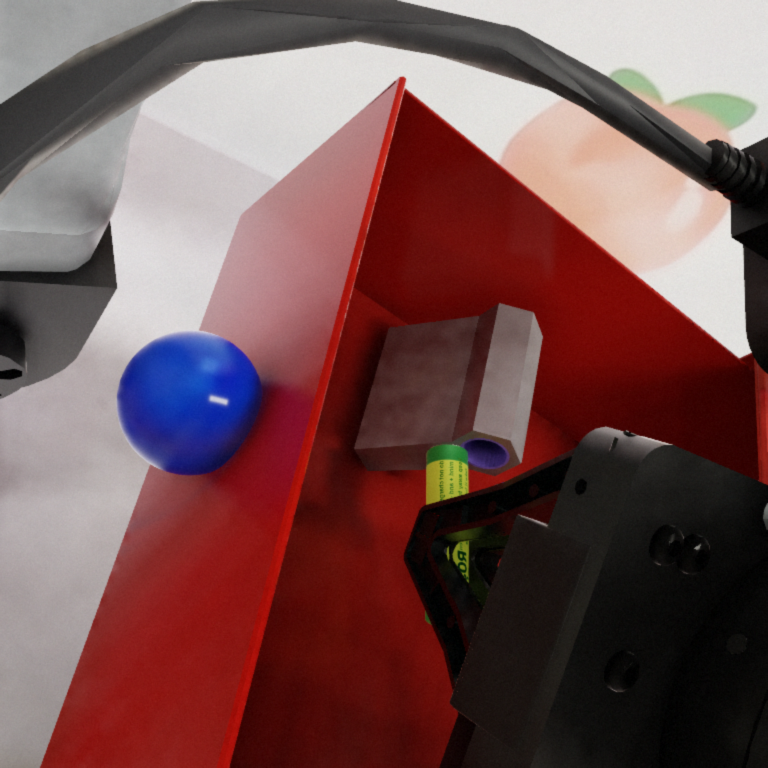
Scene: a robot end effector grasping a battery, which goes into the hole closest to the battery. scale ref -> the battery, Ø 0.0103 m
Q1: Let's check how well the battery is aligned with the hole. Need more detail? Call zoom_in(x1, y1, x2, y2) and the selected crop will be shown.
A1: zoom_in(320, 370, 550, 600)
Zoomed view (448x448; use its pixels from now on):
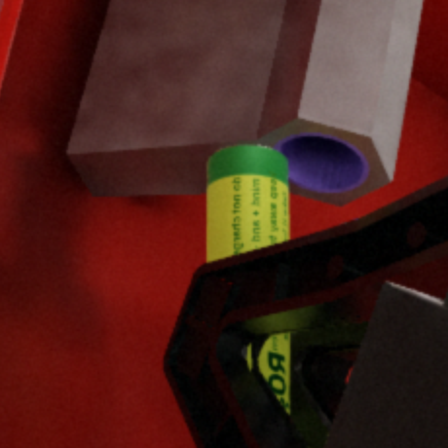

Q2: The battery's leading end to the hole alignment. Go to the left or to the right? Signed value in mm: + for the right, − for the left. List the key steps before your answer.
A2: Leading end at [247, 151], hole at [319, 163]
Gap along the axis ≈ 1.7 mm
Pushed straight in, it lands at [250, 141]
Its miss has a component of 72.8 px to the left
Scale that way ≈ 7.85 px/mm
Offset = 72.8 / 7.85 = 9.3 mm
Answer: 9.3

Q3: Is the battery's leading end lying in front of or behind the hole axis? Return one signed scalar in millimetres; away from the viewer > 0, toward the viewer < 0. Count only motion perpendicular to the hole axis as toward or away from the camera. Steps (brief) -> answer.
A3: Leading end at [247, 151], hole at [319, 163]
Gap along the axis ≈ 1.7 mm
Pushed straight in, it lands at [250, 141]
Its miss has a component of 6.6 px toward the viewer
Scale that way ≈ 4.6 px/mm
Offset = 6.6 / 4.6 = 1.4 mm
Answer: -1.4

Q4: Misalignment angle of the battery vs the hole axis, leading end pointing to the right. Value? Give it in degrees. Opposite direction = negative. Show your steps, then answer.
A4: Leading end at [247, 151]
20 mm back along its center line: [247, 300]
If it were straight, that would be at [218, 282]
The difference has a component of 32.2 px to the right
At about 8.21 px/mm, that's 32.2 / 8.21 = 3.9 mm
Its rear end leans asin(3.9 / 20) = 11° that way, so its leading end points to the left
Answer: -11

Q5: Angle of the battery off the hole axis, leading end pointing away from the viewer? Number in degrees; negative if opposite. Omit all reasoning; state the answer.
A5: -12

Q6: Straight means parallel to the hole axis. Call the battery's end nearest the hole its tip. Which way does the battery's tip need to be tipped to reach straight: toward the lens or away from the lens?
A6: Away from the lens, by 12°.

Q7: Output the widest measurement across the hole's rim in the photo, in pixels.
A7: 89 px

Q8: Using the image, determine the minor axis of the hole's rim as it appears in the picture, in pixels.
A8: 52 px

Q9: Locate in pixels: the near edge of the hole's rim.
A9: [325, 137]

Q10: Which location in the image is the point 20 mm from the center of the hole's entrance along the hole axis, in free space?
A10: [294, 293]

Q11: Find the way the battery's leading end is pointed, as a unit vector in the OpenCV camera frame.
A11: [0.02, -0.89, 0.46]
